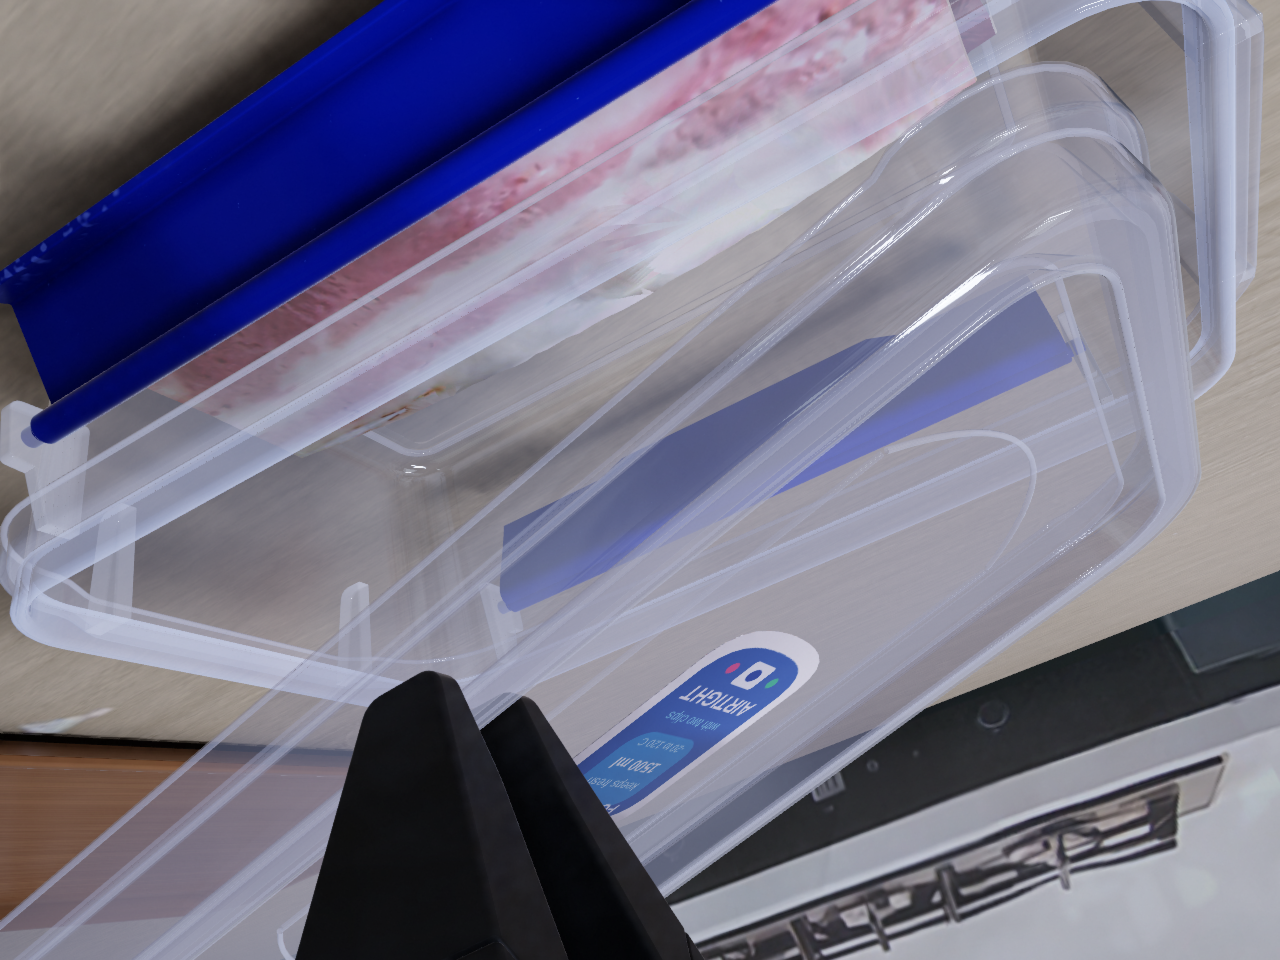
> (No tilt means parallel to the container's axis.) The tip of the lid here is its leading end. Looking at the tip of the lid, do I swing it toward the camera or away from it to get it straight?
Toward

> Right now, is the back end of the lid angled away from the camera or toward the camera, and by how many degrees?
Toward the camera, 6 degrees

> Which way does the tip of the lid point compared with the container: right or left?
Left

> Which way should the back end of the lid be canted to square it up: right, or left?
It should be canted left.

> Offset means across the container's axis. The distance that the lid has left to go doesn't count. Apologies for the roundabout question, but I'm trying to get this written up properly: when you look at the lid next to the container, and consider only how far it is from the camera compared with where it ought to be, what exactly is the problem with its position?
It's too far from the camera

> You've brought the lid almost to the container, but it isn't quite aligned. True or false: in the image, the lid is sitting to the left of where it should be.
True
